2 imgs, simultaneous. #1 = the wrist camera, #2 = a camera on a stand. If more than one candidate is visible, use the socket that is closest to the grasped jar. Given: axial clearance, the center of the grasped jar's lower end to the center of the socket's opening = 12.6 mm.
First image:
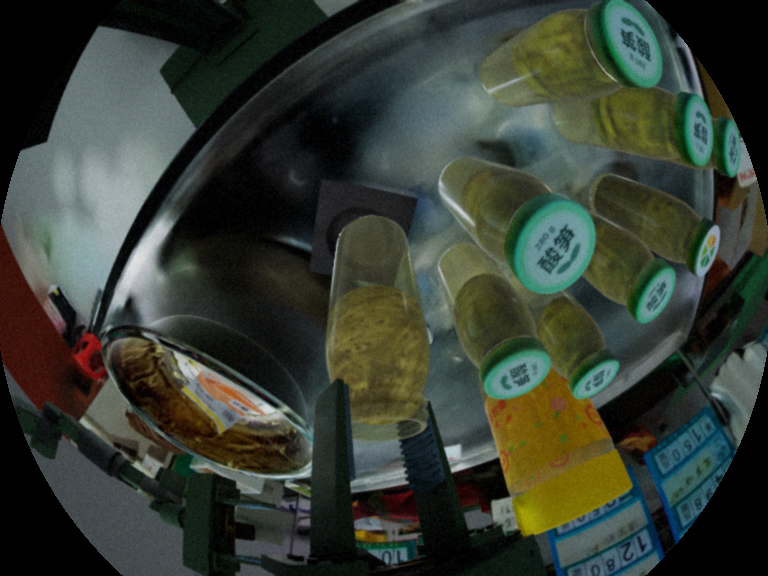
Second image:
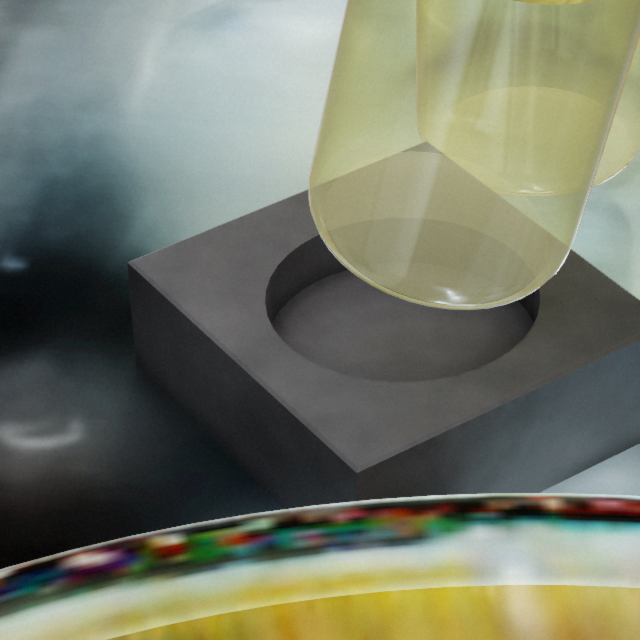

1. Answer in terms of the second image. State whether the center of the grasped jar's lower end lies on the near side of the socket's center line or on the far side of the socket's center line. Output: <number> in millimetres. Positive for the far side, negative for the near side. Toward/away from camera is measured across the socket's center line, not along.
10
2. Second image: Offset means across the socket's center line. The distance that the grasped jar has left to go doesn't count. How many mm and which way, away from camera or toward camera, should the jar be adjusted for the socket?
10 mm toward the camera.
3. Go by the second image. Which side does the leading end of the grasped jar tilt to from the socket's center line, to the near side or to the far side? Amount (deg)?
Far side, 6°
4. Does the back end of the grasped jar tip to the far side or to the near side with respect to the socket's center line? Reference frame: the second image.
Near side
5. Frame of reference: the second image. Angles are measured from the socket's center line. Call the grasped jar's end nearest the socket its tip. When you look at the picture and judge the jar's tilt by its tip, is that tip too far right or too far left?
The tip is too far left.
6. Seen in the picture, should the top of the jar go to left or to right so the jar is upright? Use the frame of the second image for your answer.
left
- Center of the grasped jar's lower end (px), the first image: (372, 243)
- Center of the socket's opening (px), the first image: (359, 239)
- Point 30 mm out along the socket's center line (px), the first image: (356, 251)
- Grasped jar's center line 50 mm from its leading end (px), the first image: (374, 281)
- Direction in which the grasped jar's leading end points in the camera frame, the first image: [-0.06, -0.68, 0.73]
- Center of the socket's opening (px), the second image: (402, 296)
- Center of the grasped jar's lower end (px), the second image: (436, 226)
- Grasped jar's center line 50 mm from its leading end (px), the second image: (482, 54)
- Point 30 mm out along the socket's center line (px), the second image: (401, 187)
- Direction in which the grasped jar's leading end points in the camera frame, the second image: [-0.17, 0.71, 0.68]
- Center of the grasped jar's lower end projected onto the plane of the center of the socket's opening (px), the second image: (436, 271)
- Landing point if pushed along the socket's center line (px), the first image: (372, 238)
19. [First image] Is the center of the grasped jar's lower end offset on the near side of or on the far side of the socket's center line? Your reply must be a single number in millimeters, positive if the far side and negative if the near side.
-3
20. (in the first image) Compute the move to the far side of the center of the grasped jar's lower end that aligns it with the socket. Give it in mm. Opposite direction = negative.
3
